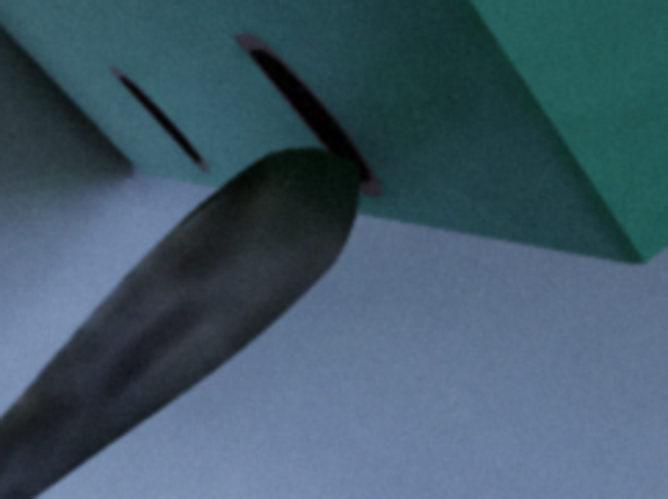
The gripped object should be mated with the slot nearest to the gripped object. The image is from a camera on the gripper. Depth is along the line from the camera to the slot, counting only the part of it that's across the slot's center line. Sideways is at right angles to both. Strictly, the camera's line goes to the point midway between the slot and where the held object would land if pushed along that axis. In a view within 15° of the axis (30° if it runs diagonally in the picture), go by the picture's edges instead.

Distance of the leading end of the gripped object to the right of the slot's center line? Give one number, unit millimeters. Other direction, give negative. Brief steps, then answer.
Leading end at (353, 167), slot at (317, 118)
Gap along the axis ≈ 2.1 mm
Pushed straight in, it lands at (367, 153)
Its miss has a component of 59.8 px to the right
Scale that way ≈ 7.49 px/mm
Offset = 59.8 / 7.49 = 8.0 mm
Final answer: 8.0
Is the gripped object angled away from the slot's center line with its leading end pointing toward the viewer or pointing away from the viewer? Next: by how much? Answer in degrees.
away, 6 degrees
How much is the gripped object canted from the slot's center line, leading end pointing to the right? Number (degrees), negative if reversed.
5
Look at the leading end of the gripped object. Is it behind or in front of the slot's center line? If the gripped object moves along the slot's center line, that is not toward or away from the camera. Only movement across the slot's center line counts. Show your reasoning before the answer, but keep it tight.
Leading end at (353, 167), slot at (317, 118)
Gap along the axis ≈ 2.1 mm
Pushed straight in, it lands at (367, 153)
Its miss has a component of 6.4 px toward the viewer
Scale that way ≈ 2.97 px/mm
Offset = 6.4 / 2.97 = 2.2 mm
Final answer: in front
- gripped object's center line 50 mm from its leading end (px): (58, 424)
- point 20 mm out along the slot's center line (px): (199, 242)
